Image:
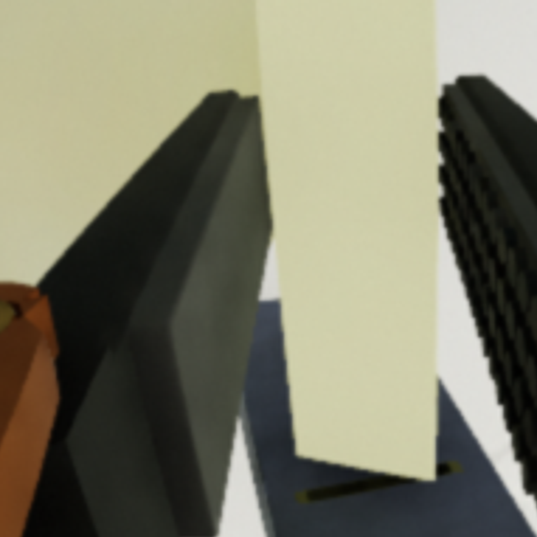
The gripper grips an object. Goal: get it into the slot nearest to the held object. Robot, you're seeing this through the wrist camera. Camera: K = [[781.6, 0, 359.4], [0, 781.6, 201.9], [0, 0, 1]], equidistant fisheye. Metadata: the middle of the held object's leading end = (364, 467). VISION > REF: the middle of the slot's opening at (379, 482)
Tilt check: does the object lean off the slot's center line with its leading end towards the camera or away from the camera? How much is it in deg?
0 deg
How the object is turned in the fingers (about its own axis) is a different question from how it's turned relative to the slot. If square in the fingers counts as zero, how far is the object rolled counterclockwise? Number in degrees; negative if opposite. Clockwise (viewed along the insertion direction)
-20
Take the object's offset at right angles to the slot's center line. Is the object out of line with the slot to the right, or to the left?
left
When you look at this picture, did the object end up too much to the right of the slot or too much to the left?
left
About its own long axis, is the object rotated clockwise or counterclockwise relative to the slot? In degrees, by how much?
clockwise, 33 deg
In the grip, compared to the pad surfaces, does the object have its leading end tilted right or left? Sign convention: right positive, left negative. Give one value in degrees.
-1
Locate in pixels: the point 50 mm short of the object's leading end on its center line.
(352, 199)
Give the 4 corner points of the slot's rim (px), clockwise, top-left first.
(305, 491), (447, 462), (452, 472), (308, 502)
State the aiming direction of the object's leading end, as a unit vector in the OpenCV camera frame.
[0.04, 0.92, 0.38]
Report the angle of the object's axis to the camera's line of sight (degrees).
48 deg
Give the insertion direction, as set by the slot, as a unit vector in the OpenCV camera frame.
[0.03, 0.92, 0.39]
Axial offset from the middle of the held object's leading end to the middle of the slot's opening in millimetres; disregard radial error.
3.5 mm
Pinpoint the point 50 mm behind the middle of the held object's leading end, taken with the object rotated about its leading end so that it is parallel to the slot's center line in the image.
(355, 200)
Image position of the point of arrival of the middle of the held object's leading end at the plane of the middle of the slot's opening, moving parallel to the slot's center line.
(365, 481)
